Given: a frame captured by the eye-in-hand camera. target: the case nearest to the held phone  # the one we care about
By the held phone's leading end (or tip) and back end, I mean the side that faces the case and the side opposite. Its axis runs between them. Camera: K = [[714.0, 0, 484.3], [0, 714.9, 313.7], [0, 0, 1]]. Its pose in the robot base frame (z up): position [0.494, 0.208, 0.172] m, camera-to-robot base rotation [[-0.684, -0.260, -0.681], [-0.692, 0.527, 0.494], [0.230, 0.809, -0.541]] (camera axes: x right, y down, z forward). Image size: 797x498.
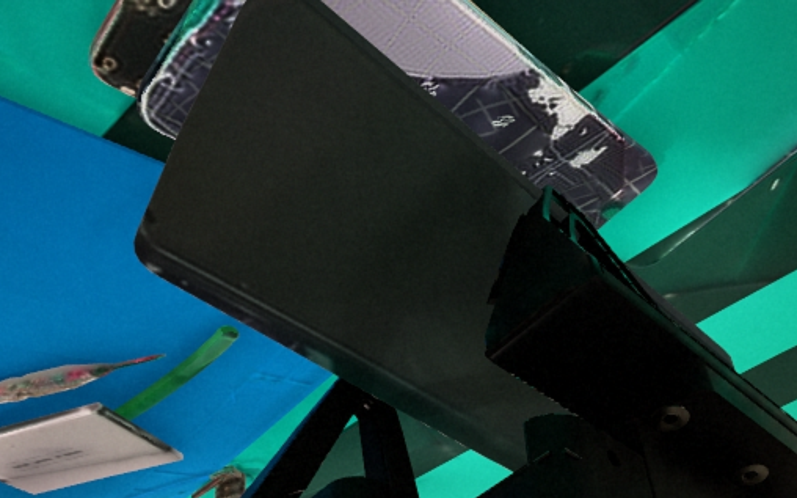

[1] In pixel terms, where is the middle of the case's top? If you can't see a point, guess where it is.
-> [445, 151]
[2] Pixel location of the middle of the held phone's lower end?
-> [464, 302]
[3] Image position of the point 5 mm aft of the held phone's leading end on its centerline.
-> [463, 315]
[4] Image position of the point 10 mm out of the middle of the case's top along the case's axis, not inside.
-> [452, 174]
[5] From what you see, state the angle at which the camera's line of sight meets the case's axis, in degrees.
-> 44
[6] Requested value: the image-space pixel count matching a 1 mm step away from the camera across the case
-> 2.5
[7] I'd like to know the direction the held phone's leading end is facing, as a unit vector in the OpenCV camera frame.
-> [0.00, -0.67, 0.75]
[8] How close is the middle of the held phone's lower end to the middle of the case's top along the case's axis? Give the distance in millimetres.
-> 54.9 mm
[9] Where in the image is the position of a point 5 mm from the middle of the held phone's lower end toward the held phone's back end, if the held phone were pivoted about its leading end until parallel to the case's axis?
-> [468, 318]
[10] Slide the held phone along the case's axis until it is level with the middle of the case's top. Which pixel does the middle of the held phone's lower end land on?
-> [424, 156]
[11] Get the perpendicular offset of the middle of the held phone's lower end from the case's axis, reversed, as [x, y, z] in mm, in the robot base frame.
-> [-4.1, -4.9, 0.0]
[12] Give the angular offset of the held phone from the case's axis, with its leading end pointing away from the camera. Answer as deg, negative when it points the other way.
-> 16
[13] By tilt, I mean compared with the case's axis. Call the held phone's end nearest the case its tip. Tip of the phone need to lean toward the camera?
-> Yes
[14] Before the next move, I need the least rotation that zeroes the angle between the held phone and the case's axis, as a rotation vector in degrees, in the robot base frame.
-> [-1, -19, 0]
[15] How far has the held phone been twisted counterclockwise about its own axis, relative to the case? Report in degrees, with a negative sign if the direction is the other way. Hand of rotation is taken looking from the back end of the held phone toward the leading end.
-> 1
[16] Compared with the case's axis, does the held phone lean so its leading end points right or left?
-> right
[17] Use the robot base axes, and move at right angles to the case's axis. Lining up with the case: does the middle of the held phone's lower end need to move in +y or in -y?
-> -y
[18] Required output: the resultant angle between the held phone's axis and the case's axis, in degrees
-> 19
